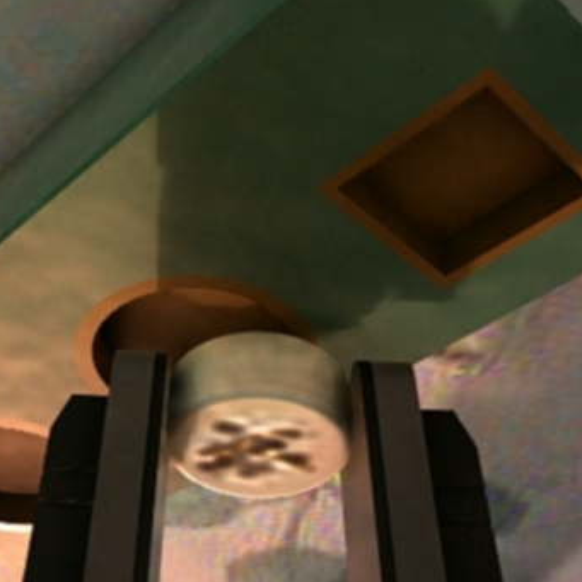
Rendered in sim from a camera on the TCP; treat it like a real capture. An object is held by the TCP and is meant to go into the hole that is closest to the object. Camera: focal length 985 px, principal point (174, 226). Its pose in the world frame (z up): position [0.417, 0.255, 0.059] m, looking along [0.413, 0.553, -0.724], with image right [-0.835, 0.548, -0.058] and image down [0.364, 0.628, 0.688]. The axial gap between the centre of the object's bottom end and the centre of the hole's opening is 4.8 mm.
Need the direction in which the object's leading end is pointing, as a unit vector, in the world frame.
[0.00, 0.00, -1.00]
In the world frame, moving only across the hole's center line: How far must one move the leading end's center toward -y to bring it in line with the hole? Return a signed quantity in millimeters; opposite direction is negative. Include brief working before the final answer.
Move to the right ≈ -8.5 mm, along [-0.85, 0.53, 0.00]
Move further from the camera ≈ 0.7 mm, along [0.53, 0.85, 0.00]
y: -8.5 × 0.53 + 0.7 × 0.85 = -3.9 mm
=> +3.9
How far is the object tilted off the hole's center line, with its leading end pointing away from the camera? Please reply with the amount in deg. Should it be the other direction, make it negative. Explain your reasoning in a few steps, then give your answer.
If it were straight, the object would be seen about 53° from end-on
It's seen about 52° from end-on
Its tail end leans 53 - 52 = 1° nearer to the camera, so its leading end points further from the camera
=> +1
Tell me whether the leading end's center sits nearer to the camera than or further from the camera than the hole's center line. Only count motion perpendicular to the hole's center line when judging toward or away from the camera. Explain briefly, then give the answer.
Leading end at (257, 386), hole at (195, 359)
Gap along the axis ≈ 4.8 mm
Pushed straight in, it lands at (257, 358)
Its miss has a component of 3.3 px nearer to the camera
Scale that way ≈ 4.61 px/mm
Offset = 3.3 / 4.61 = 0.7 mm
=> Nearer
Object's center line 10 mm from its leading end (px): (258, 449)
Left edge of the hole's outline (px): (91, 356)
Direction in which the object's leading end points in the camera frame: [0.06, -0.68, 0.73]
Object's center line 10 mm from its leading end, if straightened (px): (258, 450)
